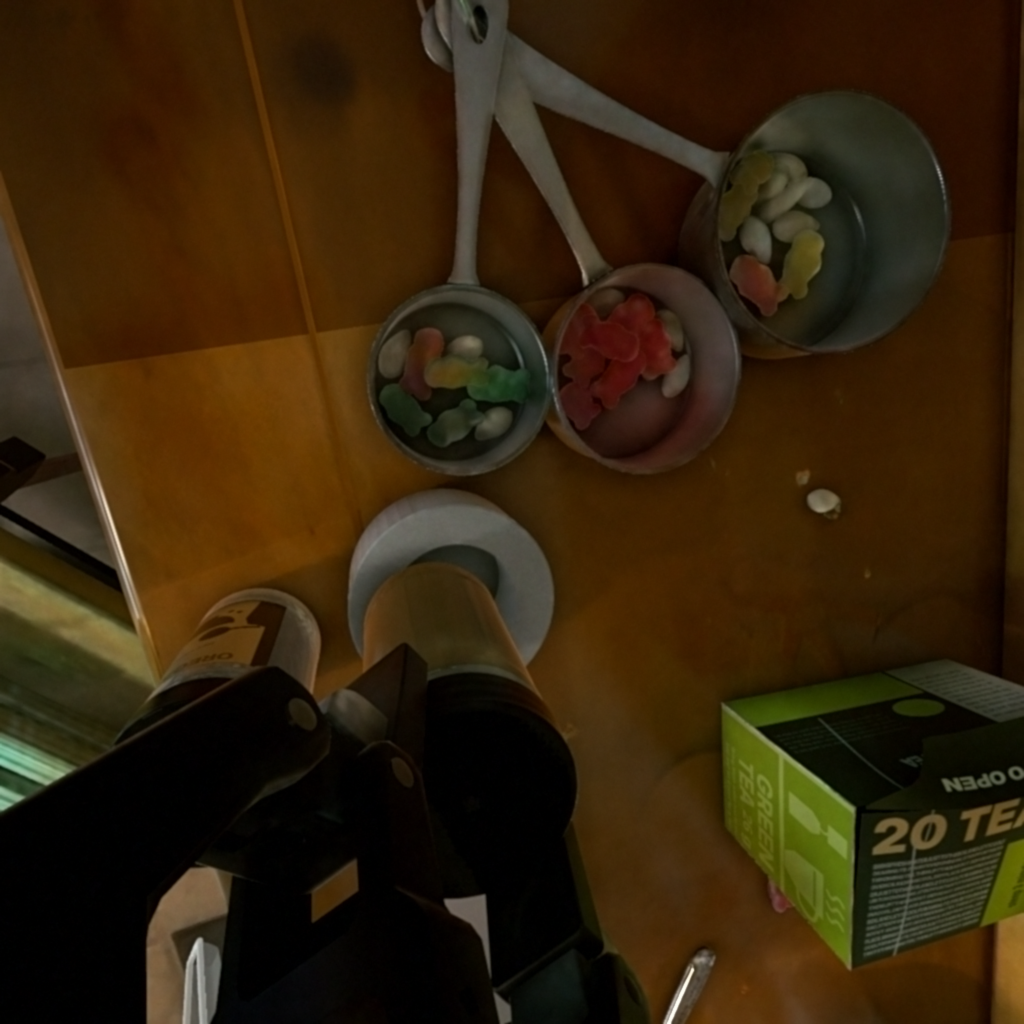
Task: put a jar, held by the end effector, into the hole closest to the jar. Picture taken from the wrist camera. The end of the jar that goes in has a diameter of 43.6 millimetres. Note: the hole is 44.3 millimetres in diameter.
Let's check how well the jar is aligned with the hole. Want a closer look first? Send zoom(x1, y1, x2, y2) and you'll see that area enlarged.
zoom(170, 510, 570, 910)
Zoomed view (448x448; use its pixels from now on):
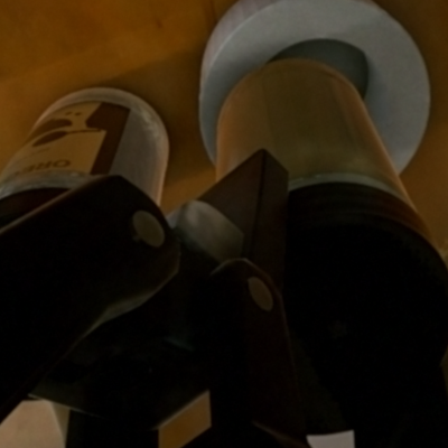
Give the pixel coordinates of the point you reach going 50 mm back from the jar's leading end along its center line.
(311, 213)
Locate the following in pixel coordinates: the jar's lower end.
(292, 126)
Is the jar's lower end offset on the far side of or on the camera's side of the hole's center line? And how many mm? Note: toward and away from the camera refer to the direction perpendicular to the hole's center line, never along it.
Far side, 0.3 mm
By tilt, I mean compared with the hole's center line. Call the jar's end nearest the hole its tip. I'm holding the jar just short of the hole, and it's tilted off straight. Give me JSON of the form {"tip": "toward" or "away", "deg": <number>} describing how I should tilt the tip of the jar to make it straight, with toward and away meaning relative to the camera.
{"tip": "away", "deg": 2}
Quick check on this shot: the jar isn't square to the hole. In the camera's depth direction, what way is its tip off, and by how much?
Toward the camera, 2°
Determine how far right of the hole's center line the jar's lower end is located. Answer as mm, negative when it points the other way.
-9.4
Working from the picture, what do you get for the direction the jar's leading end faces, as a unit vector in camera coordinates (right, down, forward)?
[-0.21, -0.23, 0.95]
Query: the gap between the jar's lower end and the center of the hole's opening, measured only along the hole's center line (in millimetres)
4.8 mm
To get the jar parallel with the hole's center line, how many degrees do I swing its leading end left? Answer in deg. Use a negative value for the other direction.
+2
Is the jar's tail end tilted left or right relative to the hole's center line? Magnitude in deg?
Left, 2°
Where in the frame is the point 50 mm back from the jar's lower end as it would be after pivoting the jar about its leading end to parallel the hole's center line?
(316, 204)
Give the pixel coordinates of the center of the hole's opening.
(319, 108)
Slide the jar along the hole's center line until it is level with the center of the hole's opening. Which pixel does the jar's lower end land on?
(290, 120)
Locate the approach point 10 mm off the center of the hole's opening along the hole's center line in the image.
(324, 119)
